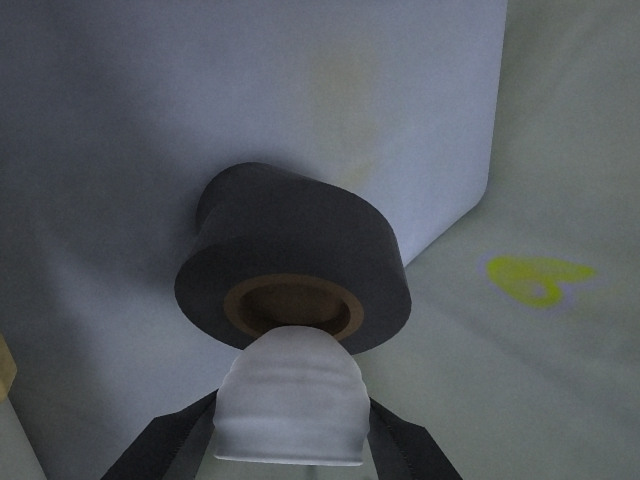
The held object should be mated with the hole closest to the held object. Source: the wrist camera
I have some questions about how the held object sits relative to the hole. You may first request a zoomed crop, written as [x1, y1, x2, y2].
[150, 200, 430, 480]
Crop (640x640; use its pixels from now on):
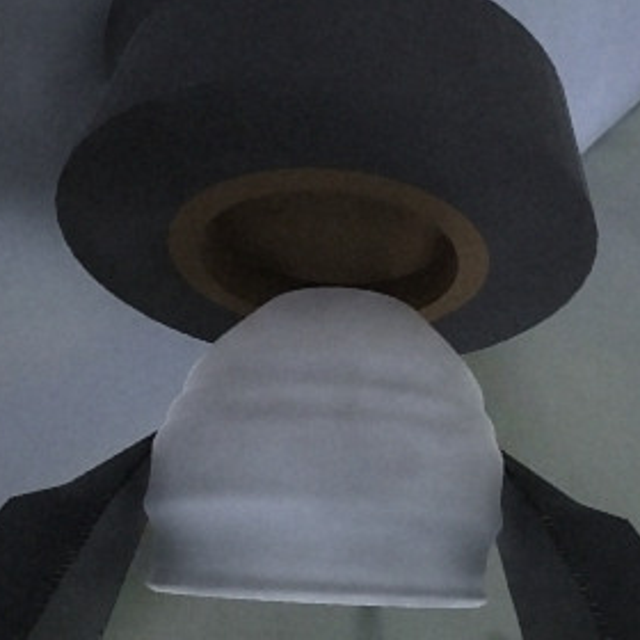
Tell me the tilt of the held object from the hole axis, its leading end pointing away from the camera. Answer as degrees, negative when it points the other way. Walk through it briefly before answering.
Leading end at x=342, y=313
30 mm back along its center line: x=327, y=486
If it were straight, that would be at x=327, y=482
The difference has a component of 4.8 px farther from the camera
At about 1.45 px/mm, that's 4.8 / 1.45 = 3.3 mm
Its tail end leans asin(3.3 / 30) = 6° that way, so its leading end points closer to the camera
Answer: -6
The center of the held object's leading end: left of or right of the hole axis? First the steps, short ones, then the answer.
Leading end at x=342, y=313, hole at x=329, y=266
Gap along the axis ≈ 10.0 mm
Pushed straight in, it lands at x=346, y=269
Its miss has a component of 17.4 px right
Scale that way ≈ 4.6 px/mm
Offset = 17.4 / 4.6 = 3.8 mm
Answer: Right
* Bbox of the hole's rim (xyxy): [199, 189, 458, 323]
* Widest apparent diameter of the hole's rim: 260 px
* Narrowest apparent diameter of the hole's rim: 133 px
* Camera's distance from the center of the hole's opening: 13.7 cm
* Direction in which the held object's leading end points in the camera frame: [0.04, -0.78, 0.63]
